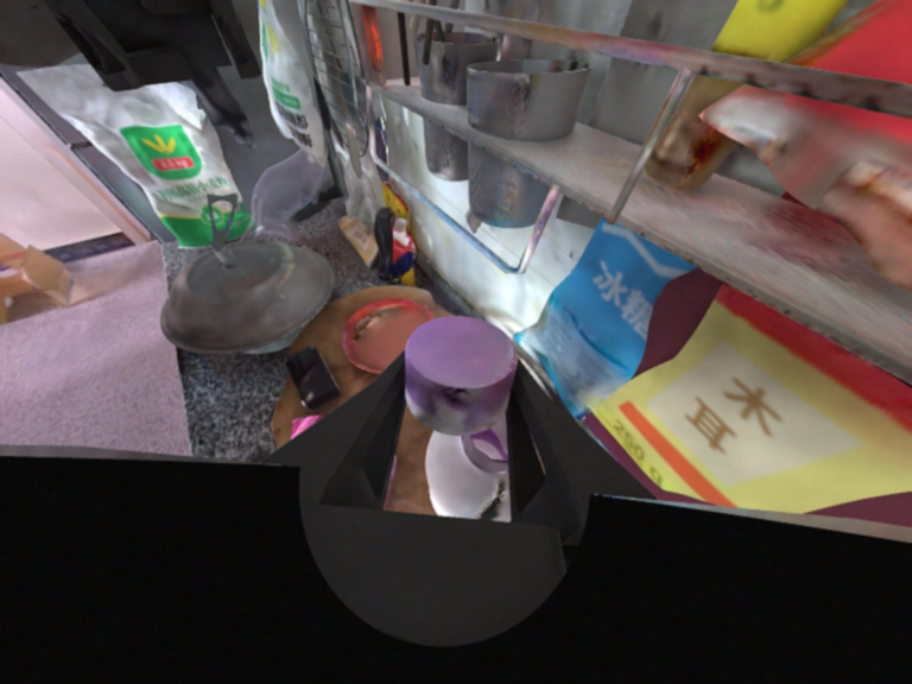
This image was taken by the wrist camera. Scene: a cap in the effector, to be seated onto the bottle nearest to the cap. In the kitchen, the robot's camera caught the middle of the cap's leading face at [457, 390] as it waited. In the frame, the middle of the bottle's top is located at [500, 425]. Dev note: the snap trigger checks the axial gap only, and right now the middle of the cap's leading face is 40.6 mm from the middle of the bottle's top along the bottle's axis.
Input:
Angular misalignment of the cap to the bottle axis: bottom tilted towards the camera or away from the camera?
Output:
towards

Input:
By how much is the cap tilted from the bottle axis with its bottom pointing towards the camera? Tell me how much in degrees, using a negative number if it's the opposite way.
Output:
15
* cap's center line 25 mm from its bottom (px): [461, 350]
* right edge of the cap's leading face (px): [507, 405]
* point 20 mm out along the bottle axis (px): [507, 413]
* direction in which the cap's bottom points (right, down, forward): [-0.07, 0.77, 0.63]
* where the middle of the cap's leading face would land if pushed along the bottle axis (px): [454, 419]
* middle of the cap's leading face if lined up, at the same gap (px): [515, 397]
